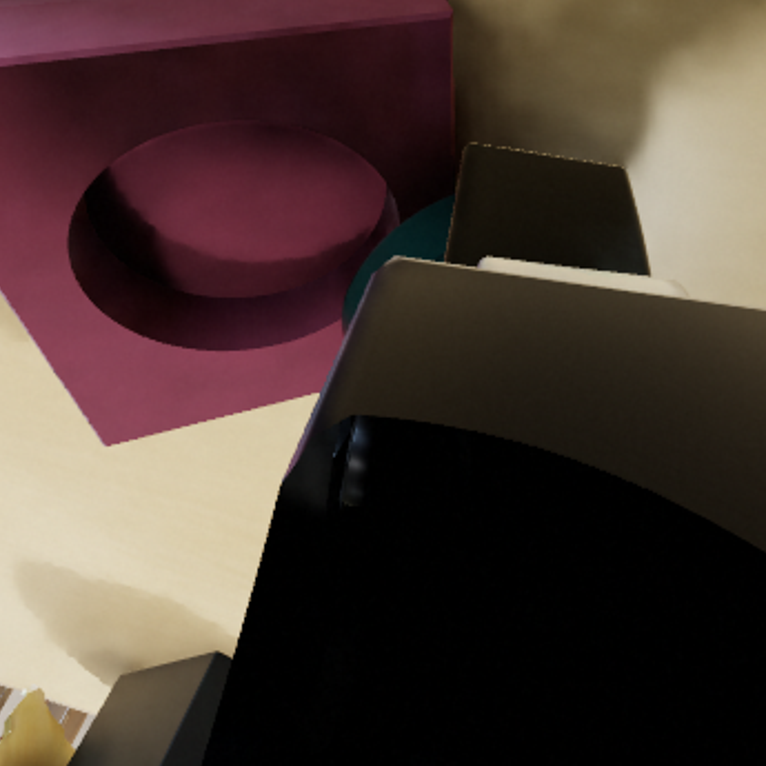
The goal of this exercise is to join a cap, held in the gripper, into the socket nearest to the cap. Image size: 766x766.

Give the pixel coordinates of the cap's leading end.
(467, 282)

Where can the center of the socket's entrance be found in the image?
(249, 250)

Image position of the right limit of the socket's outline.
(398, 216)

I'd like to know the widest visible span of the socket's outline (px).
333

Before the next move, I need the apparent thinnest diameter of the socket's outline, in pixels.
228

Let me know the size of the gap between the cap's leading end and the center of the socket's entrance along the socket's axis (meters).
0.0058

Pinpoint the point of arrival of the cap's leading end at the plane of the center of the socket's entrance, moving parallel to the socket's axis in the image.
(457, 256)

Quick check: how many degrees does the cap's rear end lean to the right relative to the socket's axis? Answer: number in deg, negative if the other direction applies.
8

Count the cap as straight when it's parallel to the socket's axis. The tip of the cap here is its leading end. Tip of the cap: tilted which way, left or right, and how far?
8° to the left

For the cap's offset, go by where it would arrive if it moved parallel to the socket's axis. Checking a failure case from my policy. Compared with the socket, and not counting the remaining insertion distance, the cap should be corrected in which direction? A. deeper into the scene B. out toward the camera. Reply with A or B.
B

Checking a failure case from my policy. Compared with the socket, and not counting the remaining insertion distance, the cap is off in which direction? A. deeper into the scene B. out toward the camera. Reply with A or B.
A

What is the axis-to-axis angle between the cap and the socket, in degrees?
8
